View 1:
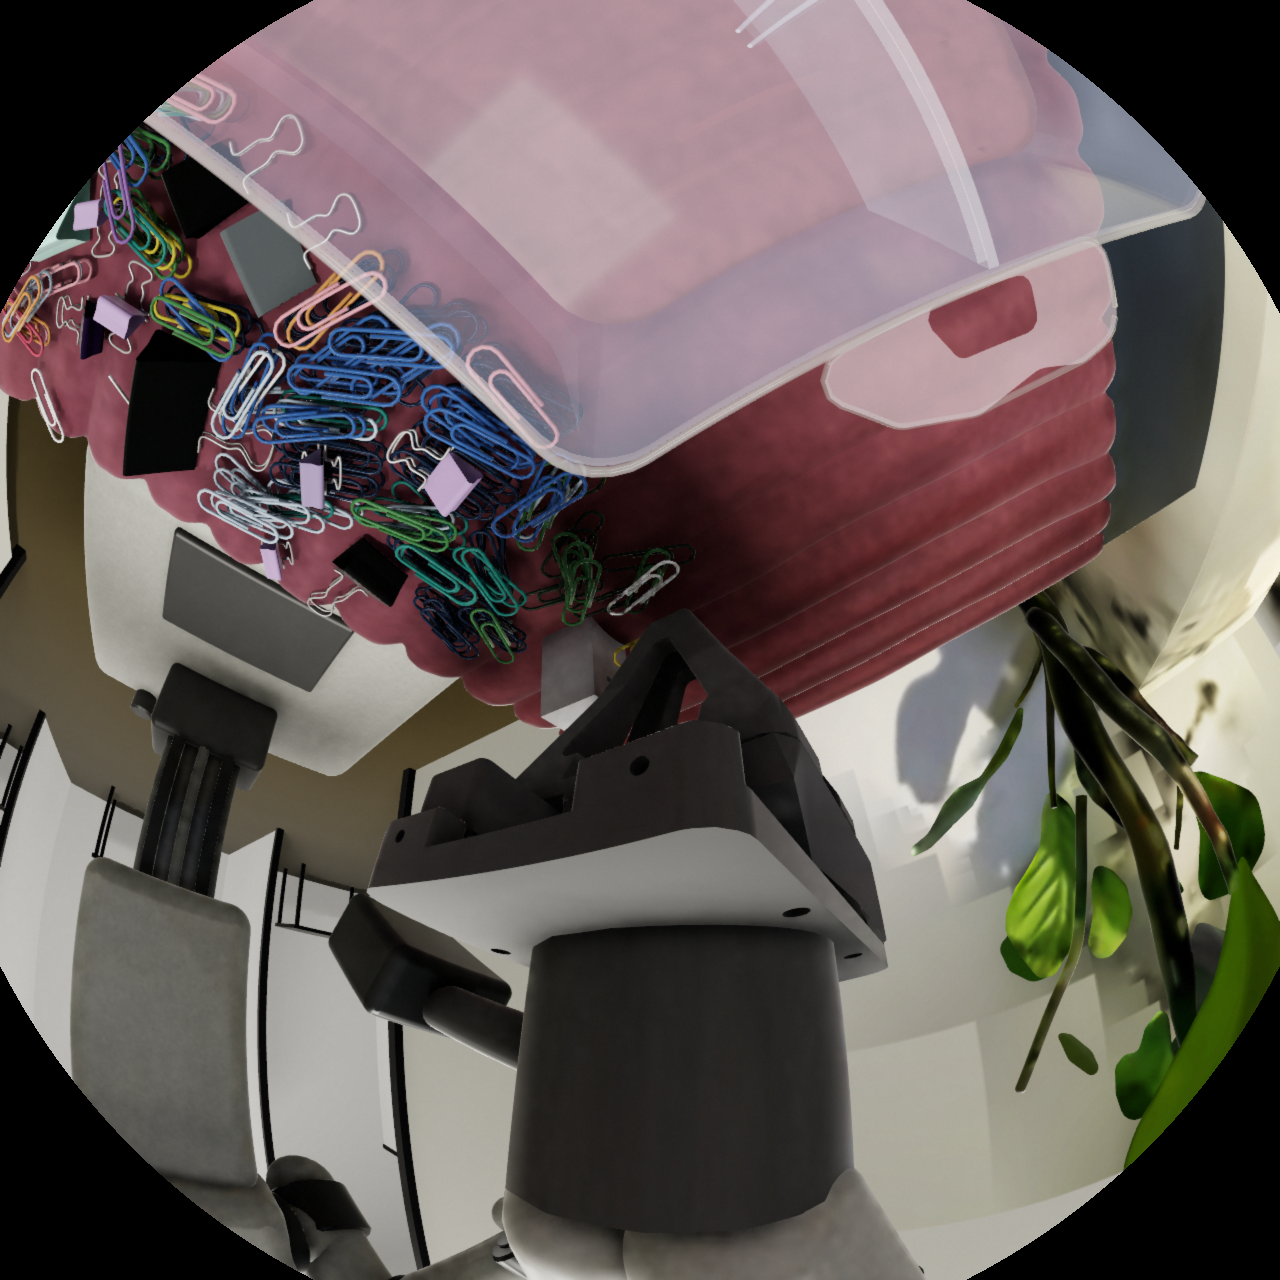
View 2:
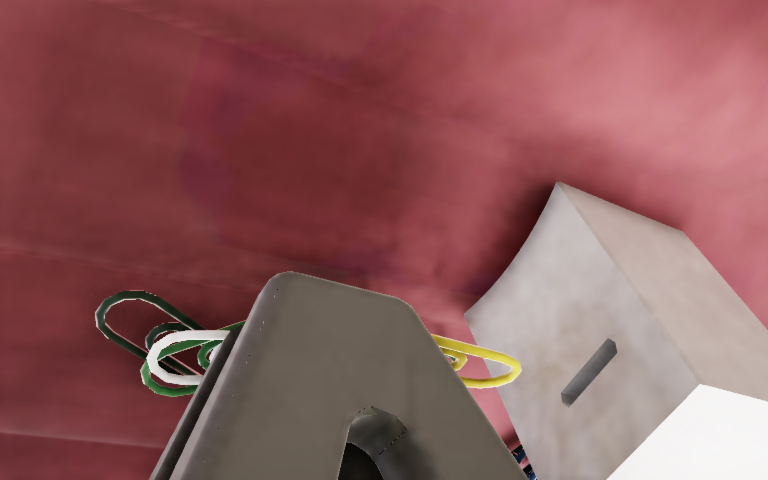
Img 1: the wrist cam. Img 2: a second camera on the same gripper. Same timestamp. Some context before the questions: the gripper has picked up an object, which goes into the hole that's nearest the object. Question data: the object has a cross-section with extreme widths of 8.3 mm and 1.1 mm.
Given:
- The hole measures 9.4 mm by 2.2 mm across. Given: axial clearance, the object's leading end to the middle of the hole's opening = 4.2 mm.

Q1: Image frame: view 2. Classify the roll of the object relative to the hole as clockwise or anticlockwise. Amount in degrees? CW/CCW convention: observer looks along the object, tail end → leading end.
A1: clockwise, 23 degrees
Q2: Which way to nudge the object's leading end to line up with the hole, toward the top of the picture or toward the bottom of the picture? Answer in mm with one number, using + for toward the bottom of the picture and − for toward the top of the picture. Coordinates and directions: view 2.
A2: -2.3
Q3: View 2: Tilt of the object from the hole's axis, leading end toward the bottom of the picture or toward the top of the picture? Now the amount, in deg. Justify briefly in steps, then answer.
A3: Leading end at [513, 378]
10 mm back along its center line: [438, 359]
If it were straight, that would be at [439, 360]
The difference has a component of 1.1 px toward the top of the picture
At about 9.69 px/mm, that's 1.1 / 9.69 = 0.1 mm
Its tail end leans asin(0.1 / 10) = 1° that way, so its leading end points toward the bottom of the picture
=> down, 1 degree
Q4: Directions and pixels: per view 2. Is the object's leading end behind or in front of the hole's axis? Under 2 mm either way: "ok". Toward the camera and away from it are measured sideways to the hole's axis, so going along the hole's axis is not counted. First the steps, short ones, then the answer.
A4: View 2: leading end at [513, 378], hole at [588, 373]
View 1: leading end at [614, 662], hole at [614, 684]
Let g be the gap along the axis, d the offset away from view 2's camera, and s the offset downward in view 2
s ≈ 2.3 mm
In view 2 it looks 7.5 mm out along the axis: 0.73 g + 0.69 d - 0.01 s = 7.5
In view 1 it looks -6.5 mm across the axis (down is positive): -1.0 d + 0.01 s = -6.5
Solving: g = 4.1 mm, d = 6.5 mm
=> behind
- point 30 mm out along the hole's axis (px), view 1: [692, 650]
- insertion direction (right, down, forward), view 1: [-0.85, 0.38, 0.36]
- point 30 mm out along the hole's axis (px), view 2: [337, 311]
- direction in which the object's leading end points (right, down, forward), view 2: [0.86, 0.27, 0.43]
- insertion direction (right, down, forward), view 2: [0.85, 0.26, 0.46]
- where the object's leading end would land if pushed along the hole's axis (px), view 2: [543, 384]
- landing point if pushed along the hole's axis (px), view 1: [604, 667]
